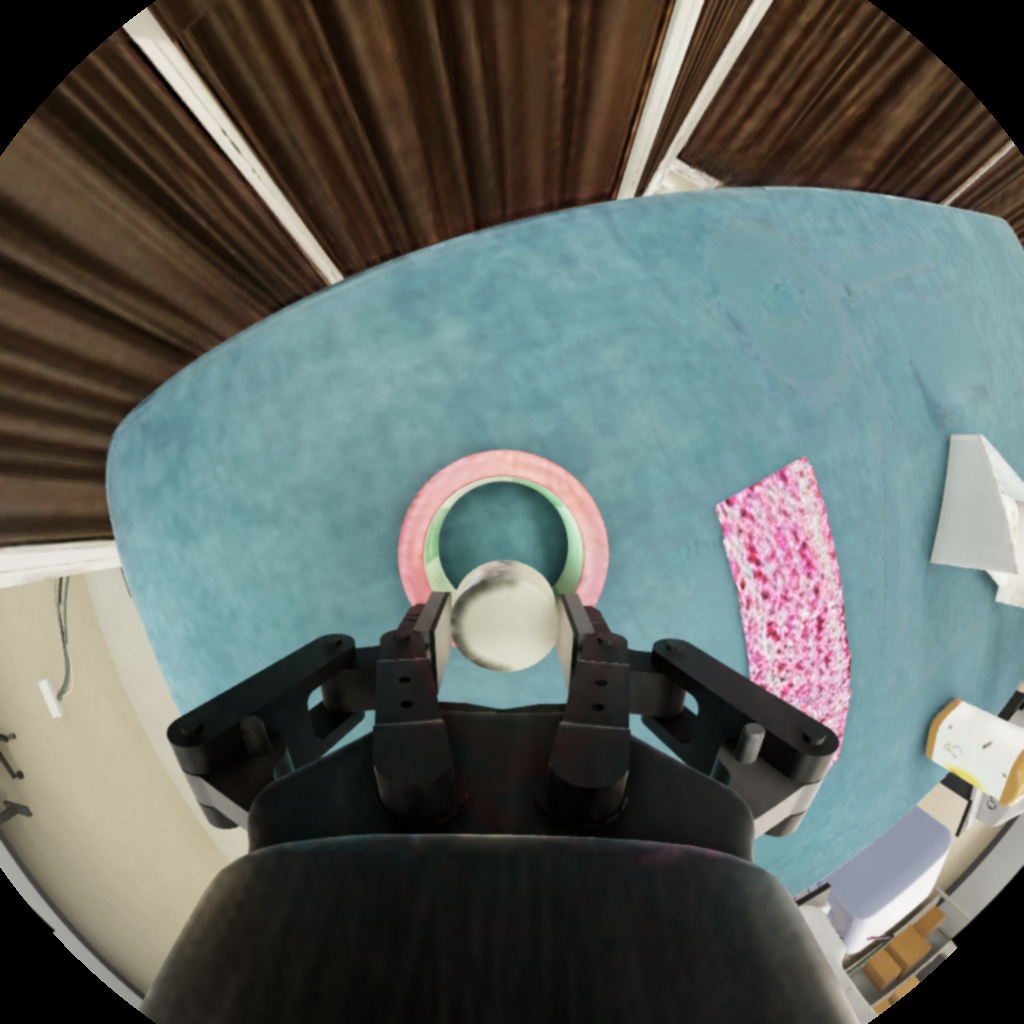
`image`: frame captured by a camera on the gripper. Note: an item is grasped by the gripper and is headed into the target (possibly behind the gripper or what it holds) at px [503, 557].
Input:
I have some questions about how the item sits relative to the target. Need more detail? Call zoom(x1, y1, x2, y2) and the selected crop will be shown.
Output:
zoom(230, 340, 670, 780)
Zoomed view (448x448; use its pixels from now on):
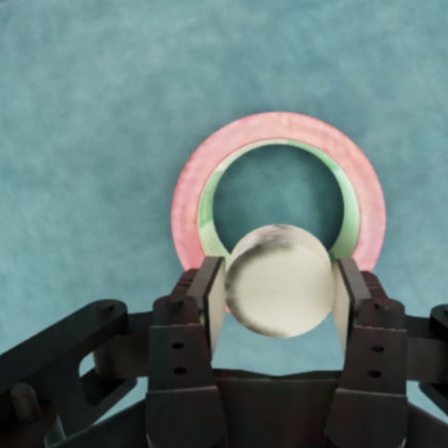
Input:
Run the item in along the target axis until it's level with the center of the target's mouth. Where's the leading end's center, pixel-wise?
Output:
[279, 256]
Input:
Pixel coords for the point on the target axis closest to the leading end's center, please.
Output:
[278, 231]
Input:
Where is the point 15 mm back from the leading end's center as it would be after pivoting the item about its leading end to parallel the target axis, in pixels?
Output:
[279, 280]
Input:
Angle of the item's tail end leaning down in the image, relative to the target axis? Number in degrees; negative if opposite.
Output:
13.0
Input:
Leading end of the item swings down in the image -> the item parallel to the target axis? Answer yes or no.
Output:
Yes
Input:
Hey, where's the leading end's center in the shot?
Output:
[279, 271]
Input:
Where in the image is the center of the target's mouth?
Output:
[278, 221]
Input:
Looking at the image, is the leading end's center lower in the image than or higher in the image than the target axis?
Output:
Lower
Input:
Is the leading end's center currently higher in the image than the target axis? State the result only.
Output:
No
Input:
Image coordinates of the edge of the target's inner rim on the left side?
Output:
[195, 221]
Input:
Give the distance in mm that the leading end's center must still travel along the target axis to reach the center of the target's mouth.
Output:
Hard to tell from nearly end-on: probably 12 to 33 mm. A look from the side would settle it.
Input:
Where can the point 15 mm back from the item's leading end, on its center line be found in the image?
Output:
[279, 289]
